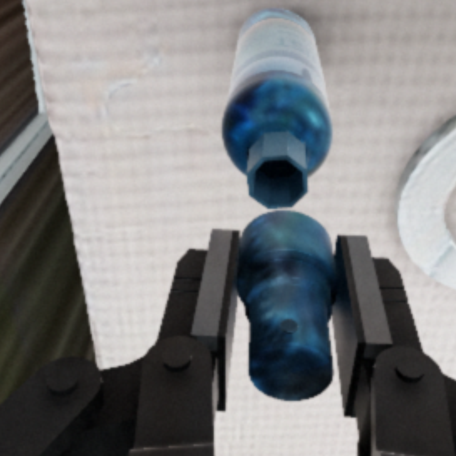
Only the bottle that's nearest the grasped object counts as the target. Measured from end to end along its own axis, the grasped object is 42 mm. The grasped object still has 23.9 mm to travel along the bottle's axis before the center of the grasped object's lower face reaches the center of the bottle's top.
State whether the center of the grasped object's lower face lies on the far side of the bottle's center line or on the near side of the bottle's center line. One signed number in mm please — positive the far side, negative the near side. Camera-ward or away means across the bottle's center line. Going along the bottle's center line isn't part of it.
+5.2

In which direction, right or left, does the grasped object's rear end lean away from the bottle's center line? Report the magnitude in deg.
1 degree left

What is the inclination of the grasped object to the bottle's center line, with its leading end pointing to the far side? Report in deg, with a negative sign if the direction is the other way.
-1
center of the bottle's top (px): [277, 183]
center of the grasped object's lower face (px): [285, 246]
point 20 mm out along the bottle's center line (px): [277, 221]
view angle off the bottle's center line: 30 degrees
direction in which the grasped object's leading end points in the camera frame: [0.03, -0.54, 0.84]
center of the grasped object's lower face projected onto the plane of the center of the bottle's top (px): [284, 198]
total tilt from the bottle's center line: 1 degree
